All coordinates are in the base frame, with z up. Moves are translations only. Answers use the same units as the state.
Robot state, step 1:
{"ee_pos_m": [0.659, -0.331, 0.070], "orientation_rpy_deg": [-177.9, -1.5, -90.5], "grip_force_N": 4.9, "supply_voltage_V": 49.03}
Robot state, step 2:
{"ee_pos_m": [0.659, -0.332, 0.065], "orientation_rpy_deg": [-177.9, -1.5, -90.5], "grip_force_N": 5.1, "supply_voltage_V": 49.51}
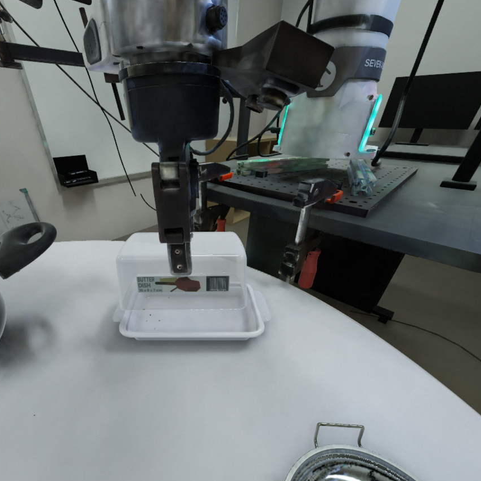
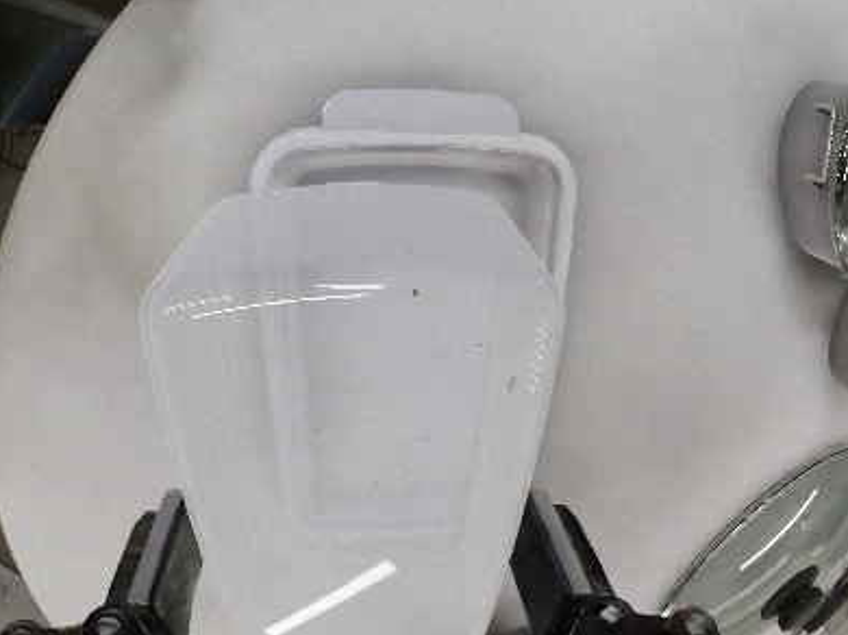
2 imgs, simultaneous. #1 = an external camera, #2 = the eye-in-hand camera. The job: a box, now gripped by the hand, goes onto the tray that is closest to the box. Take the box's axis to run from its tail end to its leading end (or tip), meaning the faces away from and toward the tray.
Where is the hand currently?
[0.659, -0.332, 0.065]

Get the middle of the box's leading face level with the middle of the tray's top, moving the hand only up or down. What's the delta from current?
[0.000, 0.000, -0.008]

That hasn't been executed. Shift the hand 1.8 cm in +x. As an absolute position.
[0.677, -0.332, 0.065]

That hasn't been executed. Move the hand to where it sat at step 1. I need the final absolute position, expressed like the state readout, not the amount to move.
[0.659, -0.331, 0.070]
